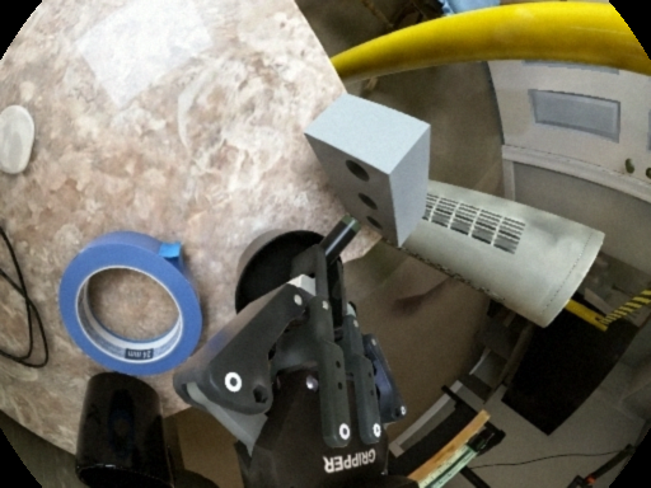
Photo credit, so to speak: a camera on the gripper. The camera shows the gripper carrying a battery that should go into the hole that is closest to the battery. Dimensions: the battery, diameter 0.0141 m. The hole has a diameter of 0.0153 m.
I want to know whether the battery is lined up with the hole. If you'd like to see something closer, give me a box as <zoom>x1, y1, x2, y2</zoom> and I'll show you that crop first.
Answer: <zoom>290, 160, 420, 290</zoom>
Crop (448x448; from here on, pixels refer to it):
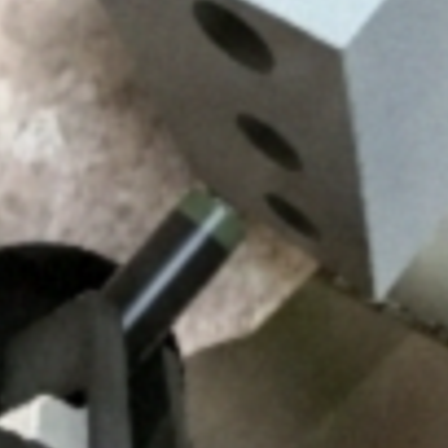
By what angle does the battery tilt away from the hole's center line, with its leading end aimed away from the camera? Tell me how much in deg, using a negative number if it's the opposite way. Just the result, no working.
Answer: -2
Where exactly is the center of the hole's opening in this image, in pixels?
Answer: [268, 142]
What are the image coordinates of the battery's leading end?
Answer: [223, 205]
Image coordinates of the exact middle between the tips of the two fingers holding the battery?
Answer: [96, 350]
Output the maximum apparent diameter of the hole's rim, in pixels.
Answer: 86
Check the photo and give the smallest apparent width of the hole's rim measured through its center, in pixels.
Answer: 25
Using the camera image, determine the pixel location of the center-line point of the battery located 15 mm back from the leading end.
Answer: [171, 267]
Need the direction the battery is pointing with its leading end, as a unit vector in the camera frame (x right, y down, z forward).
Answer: [0.64, -0.77, 0.03]
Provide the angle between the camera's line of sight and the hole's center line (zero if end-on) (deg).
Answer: 73
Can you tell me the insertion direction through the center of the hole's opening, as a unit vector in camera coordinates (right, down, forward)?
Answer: [0.64, -0.76, 0.07]
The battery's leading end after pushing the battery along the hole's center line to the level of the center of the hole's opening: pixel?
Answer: [264, 155]
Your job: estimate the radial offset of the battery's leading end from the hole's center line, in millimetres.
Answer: 8.2
